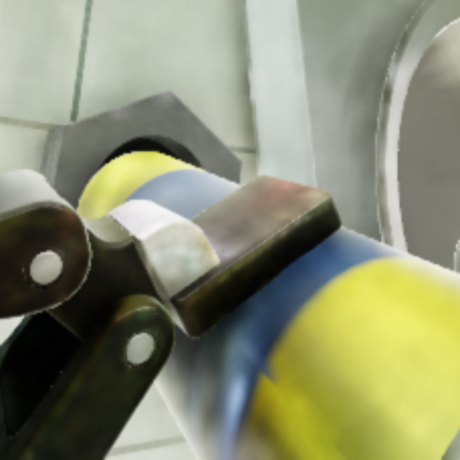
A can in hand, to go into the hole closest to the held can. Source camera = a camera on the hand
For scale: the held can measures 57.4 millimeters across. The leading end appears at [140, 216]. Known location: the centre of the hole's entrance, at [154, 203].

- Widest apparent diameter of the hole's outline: 139 px
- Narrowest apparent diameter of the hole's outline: 121 px
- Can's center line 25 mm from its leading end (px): [162, 235]
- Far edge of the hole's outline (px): [209, 217]
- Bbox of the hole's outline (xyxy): [88, 135, 210, 274]
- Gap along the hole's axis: 6.0 mm
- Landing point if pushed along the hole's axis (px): [134, 214]
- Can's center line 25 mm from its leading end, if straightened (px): [166, 223]

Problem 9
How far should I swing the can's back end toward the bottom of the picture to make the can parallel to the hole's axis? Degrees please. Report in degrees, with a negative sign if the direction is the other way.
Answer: -11

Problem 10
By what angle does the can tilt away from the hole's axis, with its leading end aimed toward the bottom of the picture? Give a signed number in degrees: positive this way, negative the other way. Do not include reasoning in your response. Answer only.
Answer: -11

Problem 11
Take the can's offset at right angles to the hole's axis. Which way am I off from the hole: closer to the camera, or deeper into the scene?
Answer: Closer to the camera.

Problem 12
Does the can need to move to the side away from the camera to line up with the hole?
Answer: Yes

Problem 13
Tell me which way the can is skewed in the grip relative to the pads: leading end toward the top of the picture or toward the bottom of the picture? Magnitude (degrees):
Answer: 0°

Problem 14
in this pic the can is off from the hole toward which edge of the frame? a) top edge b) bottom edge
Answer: b

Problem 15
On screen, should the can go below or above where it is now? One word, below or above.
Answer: above
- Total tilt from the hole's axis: 11°
